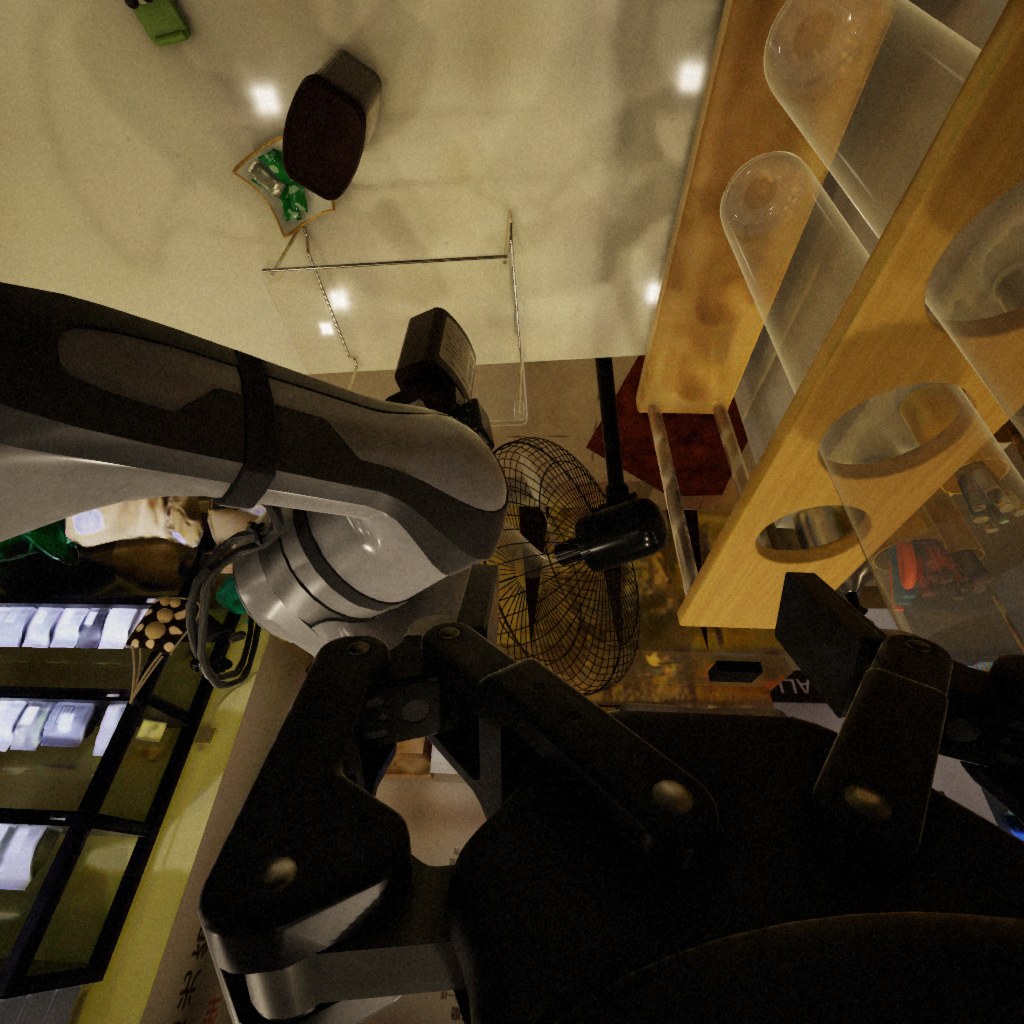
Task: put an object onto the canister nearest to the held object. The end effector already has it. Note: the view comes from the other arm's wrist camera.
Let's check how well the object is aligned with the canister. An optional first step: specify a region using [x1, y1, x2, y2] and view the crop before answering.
[350, 320, 510, 480]
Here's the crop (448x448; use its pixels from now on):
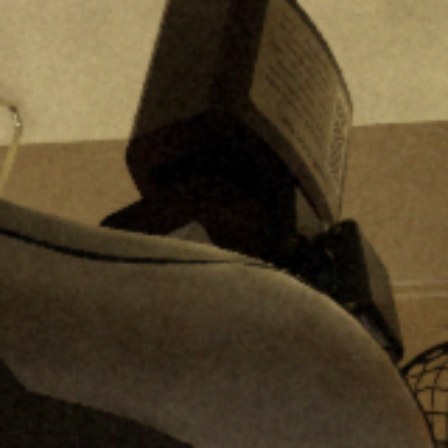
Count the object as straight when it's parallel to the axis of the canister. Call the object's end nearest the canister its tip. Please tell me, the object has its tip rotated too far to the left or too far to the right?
Too far to the left.
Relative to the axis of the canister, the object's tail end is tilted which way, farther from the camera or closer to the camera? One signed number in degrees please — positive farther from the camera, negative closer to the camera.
-5
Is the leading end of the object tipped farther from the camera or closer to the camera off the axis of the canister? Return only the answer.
farther
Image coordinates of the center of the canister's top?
[233, 209]
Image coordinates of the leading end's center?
[218, 283]
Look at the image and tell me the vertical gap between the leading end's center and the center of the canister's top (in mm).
43
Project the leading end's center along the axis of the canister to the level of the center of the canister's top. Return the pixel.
[232, 208]
